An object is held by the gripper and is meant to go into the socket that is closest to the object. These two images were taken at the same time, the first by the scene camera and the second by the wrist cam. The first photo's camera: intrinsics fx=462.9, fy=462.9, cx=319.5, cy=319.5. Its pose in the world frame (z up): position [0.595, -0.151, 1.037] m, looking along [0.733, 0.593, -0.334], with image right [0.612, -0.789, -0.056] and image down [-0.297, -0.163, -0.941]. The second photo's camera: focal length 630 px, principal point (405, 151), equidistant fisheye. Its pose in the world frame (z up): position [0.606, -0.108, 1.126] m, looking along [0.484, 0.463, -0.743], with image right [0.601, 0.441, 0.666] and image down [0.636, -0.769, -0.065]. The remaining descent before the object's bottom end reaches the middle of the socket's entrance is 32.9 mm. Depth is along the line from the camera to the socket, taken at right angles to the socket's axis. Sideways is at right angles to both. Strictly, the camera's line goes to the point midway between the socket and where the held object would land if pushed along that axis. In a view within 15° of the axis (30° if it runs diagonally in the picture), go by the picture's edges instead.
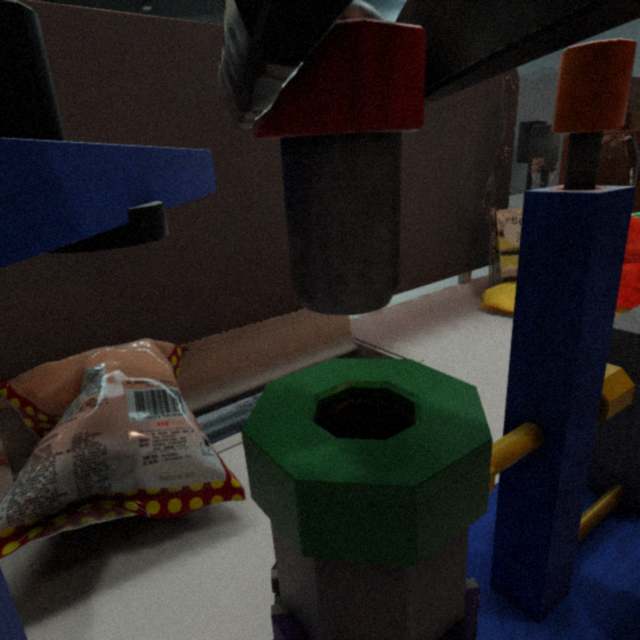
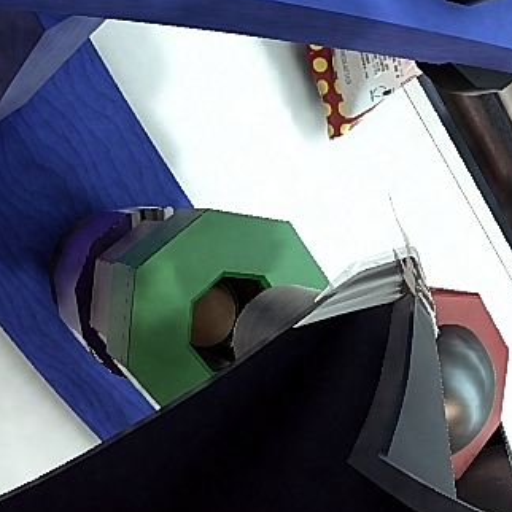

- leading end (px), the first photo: (345, 300)
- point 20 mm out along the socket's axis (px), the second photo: (274, 339)
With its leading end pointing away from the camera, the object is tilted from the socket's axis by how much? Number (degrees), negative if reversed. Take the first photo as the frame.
1
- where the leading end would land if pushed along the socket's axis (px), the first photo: (350, 423)
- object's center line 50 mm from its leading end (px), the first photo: (338, 58)
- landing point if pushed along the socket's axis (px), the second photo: (213, 314)
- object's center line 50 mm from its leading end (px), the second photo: (429, 390)
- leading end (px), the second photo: (274, 336)
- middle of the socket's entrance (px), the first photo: (363, 407)
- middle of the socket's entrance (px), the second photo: (238, 326)
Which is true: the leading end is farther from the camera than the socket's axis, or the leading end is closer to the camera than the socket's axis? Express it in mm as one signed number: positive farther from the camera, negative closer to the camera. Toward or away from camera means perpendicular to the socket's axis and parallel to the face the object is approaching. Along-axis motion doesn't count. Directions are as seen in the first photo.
-7.5
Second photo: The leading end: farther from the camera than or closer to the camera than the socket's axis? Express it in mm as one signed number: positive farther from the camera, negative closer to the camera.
-8.3
